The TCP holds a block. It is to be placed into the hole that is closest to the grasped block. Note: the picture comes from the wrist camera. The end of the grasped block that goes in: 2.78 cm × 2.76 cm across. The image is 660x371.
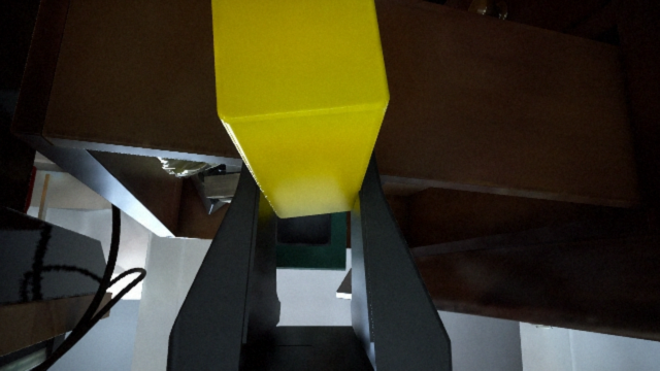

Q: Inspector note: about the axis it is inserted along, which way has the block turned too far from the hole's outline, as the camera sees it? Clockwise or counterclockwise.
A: counterclockwise
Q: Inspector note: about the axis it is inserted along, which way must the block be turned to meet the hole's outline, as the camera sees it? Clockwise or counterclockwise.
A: clockwise
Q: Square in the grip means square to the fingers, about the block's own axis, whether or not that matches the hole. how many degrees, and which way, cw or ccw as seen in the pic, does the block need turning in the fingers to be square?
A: 6.7° cw
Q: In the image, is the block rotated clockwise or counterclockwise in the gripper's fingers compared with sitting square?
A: counterclockwise
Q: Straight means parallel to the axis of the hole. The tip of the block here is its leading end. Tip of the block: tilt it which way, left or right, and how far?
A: 3.3° to the right
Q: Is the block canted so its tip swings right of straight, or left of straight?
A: Left
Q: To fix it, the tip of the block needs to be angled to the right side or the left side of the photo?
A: It needs to be angled to the right side.
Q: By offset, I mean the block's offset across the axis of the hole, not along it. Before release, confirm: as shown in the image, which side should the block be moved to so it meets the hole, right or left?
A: Left
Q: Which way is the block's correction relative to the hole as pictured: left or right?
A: Left
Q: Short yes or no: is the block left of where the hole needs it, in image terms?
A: No
